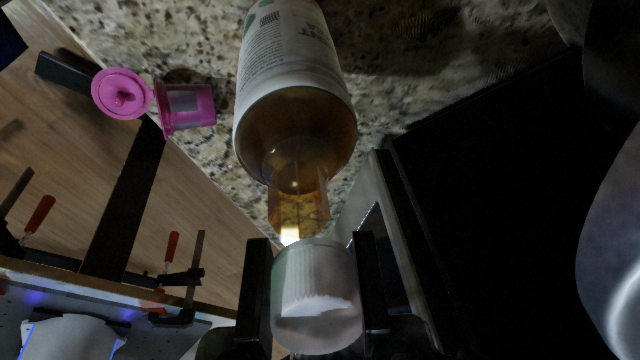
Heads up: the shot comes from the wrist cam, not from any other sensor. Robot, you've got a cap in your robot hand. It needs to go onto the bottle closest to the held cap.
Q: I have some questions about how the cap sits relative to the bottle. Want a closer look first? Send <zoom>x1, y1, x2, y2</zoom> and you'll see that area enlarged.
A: <zoom>180, 110, 430, 360</zoom>
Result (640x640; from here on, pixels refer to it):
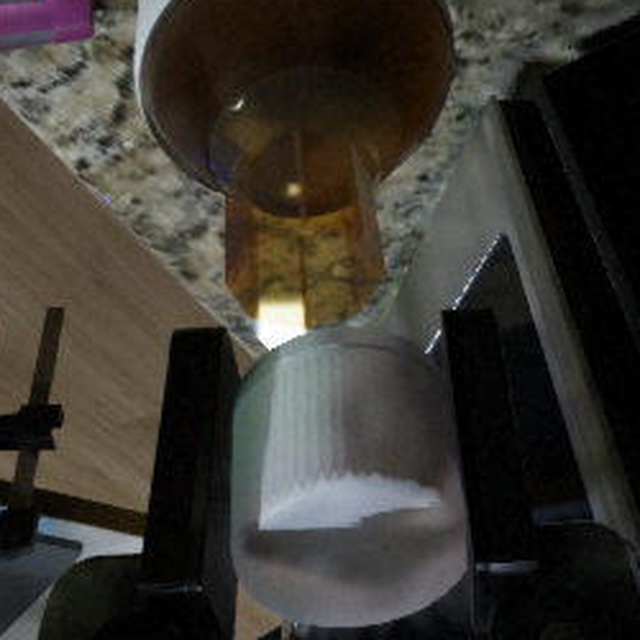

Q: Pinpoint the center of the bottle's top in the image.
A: [306, 280]

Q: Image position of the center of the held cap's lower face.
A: [341, 405]

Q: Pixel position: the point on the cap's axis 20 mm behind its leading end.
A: [354, 528]

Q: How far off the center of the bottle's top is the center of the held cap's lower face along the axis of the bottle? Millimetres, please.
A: 24.6 mm

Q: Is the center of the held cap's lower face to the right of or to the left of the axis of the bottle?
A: right

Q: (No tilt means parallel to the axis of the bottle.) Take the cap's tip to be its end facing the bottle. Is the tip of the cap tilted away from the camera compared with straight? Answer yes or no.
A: yes

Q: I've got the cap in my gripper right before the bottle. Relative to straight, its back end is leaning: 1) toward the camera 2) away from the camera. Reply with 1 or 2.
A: 1
